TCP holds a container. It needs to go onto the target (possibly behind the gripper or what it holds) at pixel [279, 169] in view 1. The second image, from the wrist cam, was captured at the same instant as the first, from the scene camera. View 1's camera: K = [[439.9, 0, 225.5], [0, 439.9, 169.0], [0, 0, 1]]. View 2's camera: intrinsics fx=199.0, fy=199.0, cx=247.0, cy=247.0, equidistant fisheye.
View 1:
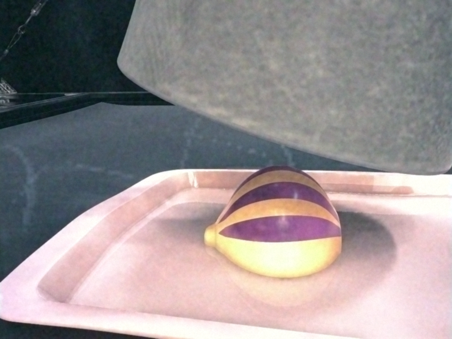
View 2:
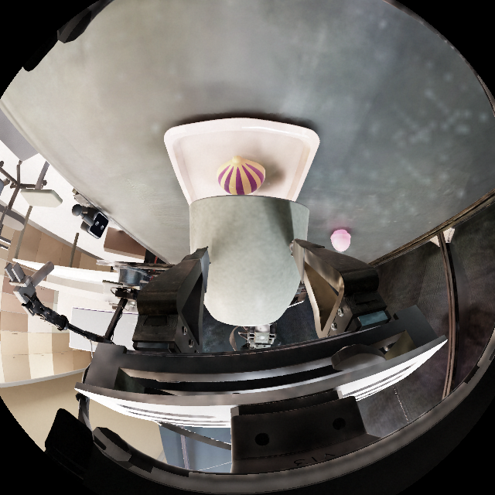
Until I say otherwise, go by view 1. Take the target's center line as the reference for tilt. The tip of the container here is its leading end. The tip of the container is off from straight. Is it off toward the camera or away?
away
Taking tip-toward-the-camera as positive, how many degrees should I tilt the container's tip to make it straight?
2 degrees
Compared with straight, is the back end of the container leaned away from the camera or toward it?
Toward the camera
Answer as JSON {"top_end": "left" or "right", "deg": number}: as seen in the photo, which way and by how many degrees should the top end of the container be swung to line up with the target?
{"top_end": "left", "deg": 19}
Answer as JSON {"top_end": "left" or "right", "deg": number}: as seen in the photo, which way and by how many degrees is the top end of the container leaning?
{"top_end": "right", "deg": 19}
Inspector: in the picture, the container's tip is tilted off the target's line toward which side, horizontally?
Left
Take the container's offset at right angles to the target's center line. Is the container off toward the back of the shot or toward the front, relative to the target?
Toward the back
